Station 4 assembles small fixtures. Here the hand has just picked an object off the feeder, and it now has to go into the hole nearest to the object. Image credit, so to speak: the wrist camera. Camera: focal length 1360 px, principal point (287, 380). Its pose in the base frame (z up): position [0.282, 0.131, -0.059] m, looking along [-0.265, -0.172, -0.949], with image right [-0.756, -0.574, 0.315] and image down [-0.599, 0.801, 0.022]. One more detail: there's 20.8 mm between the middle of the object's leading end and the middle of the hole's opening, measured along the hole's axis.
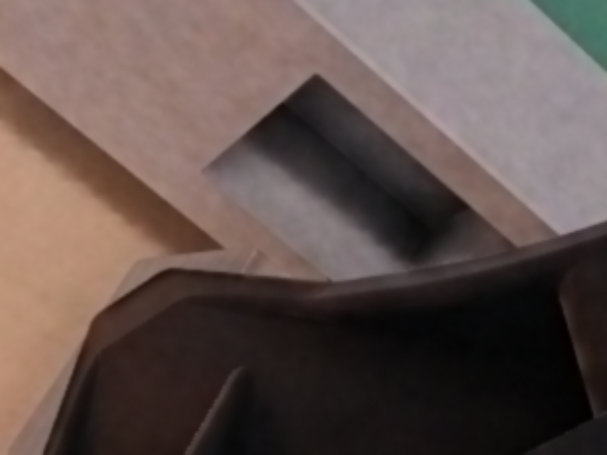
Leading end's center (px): (282, 328)
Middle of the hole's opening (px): (351, 209)
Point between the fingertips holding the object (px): (225, 373)
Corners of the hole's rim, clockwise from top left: (199, 172), (316, 72), (521, 250), (379, 320)
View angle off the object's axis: 71°
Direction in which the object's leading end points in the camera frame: [0.50, -0.82, 0.29]
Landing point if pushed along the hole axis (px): (358, 203)
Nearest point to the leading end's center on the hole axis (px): (275, 333)

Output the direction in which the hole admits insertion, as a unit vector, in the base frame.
[0.00, -0.96, -0.29]

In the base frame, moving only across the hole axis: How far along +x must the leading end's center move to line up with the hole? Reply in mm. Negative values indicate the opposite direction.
-0.1

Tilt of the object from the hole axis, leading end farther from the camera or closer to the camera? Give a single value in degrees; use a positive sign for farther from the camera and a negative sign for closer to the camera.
-9

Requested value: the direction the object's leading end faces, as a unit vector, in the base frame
[0.03, -0.99, -0.14]

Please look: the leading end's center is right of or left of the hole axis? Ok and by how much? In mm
Right, 0.4 mm

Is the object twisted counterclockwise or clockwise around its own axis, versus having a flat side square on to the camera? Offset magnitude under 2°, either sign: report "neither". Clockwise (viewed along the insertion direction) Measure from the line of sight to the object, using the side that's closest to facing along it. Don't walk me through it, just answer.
Clockwise

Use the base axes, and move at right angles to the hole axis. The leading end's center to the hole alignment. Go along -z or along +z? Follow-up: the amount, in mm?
-z, 1.9 mm

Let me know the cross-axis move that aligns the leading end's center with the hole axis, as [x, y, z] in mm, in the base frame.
[-0.1, 0.6, -1.9]

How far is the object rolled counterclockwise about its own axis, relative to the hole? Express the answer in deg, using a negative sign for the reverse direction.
-12

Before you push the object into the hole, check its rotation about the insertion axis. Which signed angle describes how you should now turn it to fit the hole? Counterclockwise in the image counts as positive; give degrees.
+12°

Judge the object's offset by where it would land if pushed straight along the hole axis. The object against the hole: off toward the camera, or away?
toward the camera

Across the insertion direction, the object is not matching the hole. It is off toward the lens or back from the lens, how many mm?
Toward the lens, 2.0 mm.
